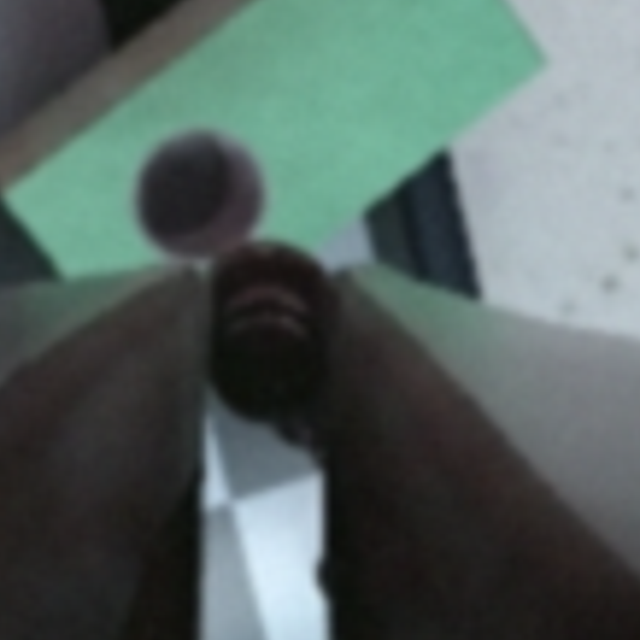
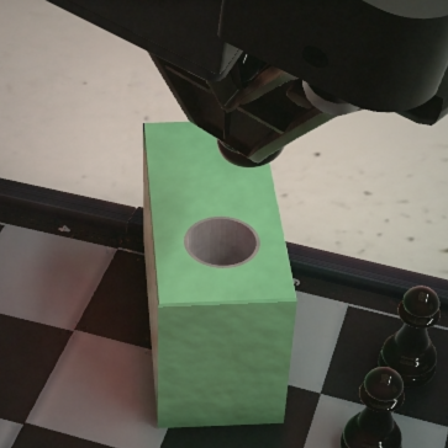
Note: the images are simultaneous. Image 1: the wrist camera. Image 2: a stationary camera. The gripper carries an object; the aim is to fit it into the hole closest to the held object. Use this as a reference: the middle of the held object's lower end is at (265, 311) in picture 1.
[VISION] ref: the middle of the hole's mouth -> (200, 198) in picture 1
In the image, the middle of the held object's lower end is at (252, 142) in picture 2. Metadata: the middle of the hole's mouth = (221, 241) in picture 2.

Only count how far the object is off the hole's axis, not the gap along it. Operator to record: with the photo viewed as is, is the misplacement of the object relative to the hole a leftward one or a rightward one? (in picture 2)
Rightward

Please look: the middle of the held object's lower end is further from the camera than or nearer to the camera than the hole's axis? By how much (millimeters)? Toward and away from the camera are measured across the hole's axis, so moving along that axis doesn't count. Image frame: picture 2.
Nearer, 2.8 mm

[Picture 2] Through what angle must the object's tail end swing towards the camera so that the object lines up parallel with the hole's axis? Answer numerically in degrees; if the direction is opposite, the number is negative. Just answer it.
-12

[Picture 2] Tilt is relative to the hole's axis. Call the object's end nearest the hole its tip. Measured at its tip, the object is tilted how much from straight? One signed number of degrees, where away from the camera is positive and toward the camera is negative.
+12°
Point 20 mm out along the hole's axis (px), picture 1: (248, 232)
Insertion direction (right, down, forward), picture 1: [-0.15, -0.08, 0.99]
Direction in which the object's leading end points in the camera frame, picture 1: [0.12, -0.04, 0.99]
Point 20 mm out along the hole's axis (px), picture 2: (225, 161)
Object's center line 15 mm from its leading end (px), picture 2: (241, 84)
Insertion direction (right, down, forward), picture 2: [-0.02, 0.73, 0.68]
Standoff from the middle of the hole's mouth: 26.9 mm
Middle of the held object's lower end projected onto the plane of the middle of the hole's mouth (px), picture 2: (244, 253)
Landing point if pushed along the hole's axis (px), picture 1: (197, 248)

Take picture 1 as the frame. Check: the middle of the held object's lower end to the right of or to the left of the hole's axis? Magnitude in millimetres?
Left, 0.3 mm
